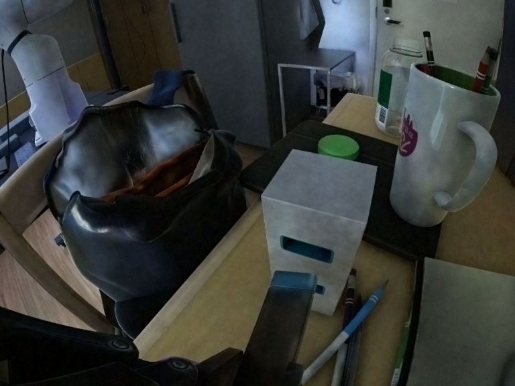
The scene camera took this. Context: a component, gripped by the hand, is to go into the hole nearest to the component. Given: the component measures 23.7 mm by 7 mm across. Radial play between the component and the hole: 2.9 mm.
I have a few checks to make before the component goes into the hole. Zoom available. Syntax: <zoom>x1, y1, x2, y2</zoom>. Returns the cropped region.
<zoom>170, 166, 390, 386</zoom>
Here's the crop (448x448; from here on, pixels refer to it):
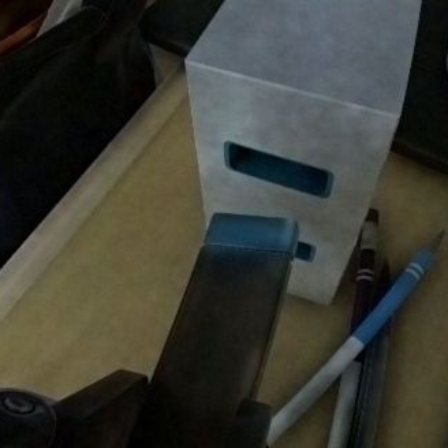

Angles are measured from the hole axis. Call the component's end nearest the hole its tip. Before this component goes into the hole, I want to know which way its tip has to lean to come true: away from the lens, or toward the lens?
Toward the lens

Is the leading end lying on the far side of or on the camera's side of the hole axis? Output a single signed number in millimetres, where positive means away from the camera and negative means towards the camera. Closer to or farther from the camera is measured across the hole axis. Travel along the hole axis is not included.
0.3

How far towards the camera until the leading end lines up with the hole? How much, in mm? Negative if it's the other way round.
0.3

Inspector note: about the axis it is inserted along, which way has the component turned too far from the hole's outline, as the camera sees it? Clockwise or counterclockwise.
counterclockwise

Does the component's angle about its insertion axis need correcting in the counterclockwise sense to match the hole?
No.

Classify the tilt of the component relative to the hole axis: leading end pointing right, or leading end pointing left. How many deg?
Left, 7°

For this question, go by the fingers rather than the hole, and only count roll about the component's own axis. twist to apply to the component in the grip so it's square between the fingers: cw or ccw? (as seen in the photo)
cw

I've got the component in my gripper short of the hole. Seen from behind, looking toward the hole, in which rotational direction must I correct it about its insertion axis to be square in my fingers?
Clockwise

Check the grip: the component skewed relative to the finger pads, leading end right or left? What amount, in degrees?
Right, 1°

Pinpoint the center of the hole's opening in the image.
(276, 170)

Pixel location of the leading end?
(256, 220)

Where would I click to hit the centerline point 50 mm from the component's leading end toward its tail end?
(199, 399)

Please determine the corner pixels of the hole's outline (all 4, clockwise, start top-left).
(228, 142), (329, 172), (323, 197), (229, 168)

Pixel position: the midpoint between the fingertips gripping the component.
(187, 424)

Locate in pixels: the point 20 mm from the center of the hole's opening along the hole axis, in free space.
(250, 228)

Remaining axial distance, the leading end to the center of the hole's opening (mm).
16.9 mm

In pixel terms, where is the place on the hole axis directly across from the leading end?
(255, 219)

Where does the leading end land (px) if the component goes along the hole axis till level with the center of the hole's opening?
(278, 171)
